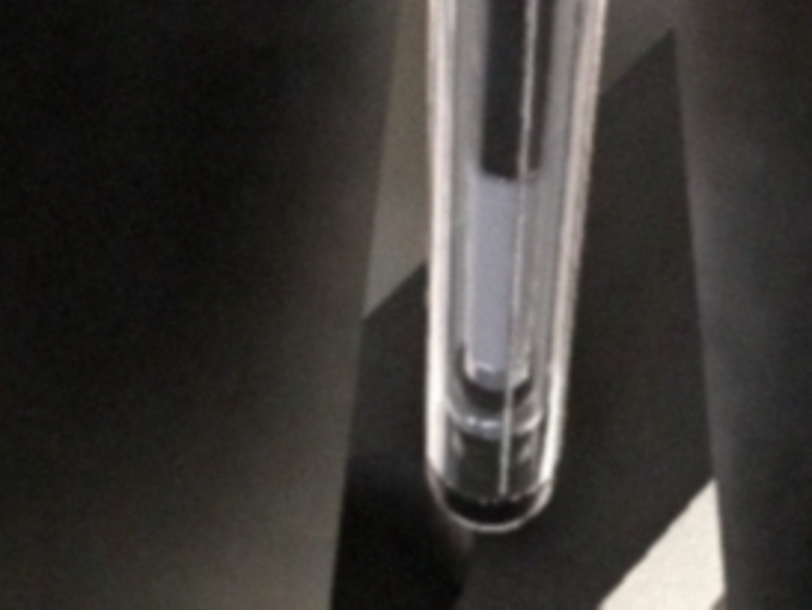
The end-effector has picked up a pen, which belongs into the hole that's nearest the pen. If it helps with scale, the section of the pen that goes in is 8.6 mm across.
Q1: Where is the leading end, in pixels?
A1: [491, 478]
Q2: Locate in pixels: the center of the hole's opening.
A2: [376, 547]
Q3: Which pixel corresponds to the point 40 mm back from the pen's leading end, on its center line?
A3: [511, 106]
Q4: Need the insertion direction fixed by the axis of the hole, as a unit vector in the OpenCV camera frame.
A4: [-0.06, 0.65, 0.75]
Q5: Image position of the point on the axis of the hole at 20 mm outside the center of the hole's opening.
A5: [376, 415]
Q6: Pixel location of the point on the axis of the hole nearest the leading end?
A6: [376, 536]
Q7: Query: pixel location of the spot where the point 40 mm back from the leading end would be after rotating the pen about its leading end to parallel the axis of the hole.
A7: [521, 165]
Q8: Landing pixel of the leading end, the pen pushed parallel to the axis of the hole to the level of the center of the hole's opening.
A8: [490, 489]
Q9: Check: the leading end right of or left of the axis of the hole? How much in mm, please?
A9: right, 7.2 mm
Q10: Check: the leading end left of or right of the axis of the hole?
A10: right
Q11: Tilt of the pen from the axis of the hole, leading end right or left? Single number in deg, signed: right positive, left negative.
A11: 1
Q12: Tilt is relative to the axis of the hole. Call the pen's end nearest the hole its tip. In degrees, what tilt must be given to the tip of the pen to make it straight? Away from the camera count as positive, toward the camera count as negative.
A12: +5°
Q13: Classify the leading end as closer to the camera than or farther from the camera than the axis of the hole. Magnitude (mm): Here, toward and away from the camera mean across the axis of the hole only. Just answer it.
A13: farther, 4.1 mm
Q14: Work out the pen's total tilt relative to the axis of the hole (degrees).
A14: 5°
